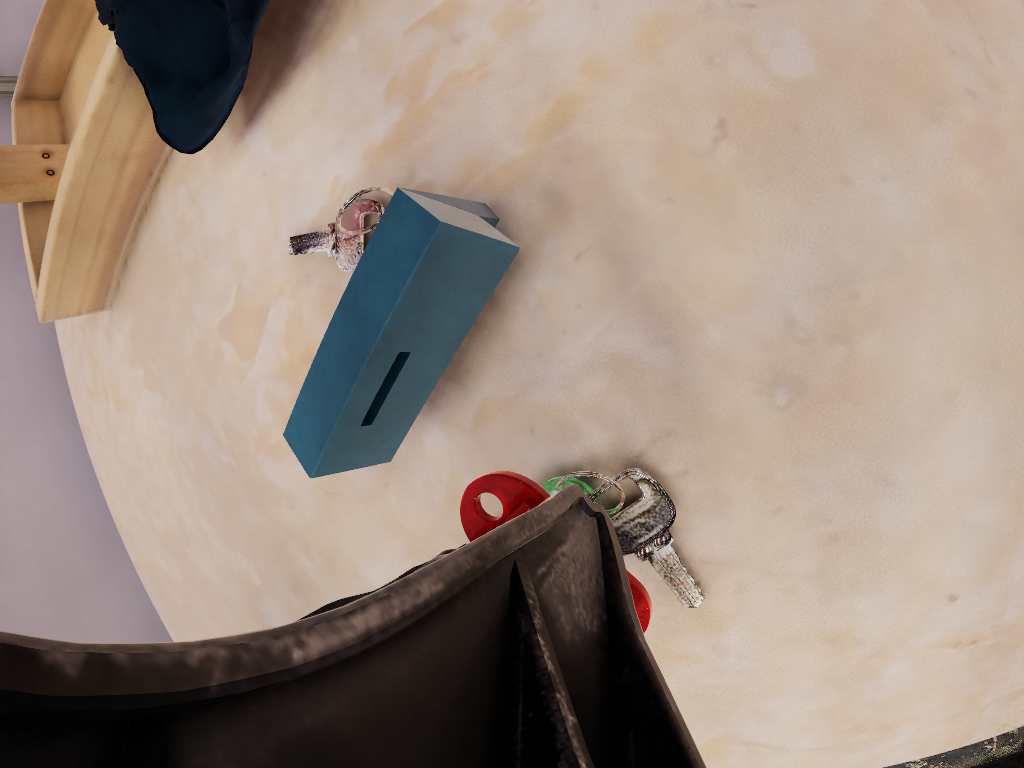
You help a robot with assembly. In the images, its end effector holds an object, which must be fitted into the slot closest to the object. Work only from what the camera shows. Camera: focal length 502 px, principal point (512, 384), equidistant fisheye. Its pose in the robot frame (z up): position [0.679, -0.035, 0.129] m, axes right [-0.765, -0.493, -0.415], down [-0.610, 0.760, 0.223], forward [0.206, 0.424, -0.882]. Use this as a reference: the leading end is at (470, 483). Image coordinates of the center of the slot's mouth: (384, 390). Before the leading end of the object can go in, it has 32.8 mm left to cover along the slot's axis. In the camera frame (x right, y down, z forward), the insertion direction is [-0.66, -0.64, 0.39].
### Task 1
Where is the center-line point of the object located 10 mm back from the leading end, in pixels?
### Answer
(503, 517)
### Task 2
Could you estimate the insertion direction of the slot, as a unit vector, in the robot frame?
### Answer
[0.98, 0.00, -0.22]
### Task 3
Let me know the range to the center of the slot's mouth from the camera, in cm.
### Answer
12.3 cm
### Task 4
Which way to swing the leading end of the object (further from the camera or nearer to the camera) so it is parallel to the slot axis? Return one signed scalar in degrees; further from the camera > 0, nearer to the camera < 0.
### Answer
11.5
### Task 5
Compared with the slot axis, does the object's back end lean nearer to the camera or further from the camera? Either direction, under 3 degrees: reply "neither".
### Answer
further
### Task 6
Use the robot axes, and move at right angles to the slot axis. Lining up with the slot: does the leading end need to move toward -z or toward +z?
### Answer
-z
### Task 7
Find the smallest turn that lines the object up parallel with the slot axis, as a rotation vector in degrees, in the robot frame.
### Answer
[1, 11, 5]
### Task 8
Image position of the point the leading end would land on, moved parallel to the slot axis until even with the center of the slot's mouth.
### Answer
(384, 383)
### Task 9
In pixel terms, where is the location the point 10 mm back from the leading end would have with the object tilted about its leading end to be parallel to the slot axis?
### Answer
(501, 518)
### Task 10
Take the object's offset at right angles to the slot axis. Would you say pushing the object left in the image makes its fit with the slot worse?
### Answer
No
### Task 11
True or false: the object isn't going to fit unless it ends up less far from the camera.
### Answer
False
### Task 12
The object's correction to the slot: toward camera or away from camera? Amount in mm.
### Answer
Away from camera, 2.4 mm.
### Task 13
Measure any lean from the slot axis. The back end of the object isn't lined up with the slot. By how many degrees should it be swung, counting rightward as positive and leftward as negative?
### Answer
-3.1°
